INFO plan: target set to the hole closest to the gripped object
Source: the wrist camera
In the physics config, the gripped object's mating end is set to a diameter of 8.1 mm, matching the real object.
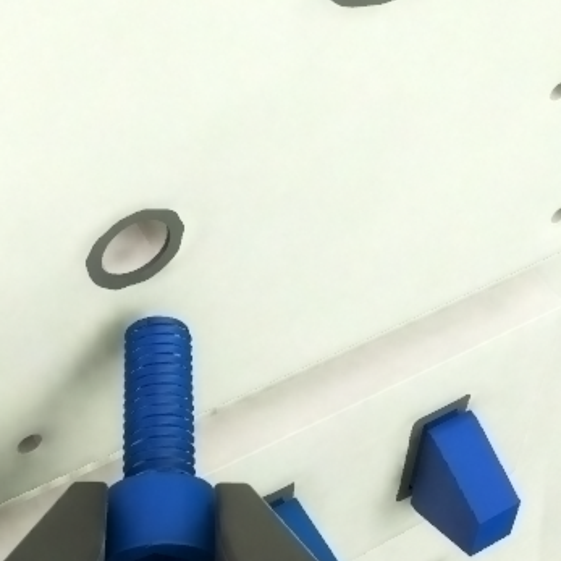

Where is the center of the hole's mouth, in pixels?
x=136, y=249

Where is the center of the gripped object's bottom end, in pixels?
x=158, y=333

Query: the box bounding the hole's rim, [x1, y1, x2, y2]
[102, 219, 169, 278]

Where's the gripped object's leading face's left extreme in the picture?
x=125, y=340

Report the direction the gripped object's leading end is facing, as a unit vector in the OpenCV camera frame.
[-0.07, -0.70, 0.71]

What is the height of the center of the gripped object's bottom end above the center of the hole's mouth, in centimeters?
0.54

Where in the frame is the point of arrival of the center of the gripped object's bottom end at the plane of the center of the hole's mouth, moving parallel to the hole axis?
x=138, y=303

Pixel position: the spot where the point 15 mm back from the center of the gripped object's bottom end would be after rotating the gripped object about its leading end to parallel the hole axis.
x=217, y=427

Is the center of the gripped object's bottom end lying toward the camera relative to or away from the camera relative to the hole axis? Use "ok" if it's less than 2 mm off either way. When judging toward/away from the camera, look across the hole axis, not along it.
Away

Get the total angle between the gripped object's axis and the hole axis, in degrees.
28
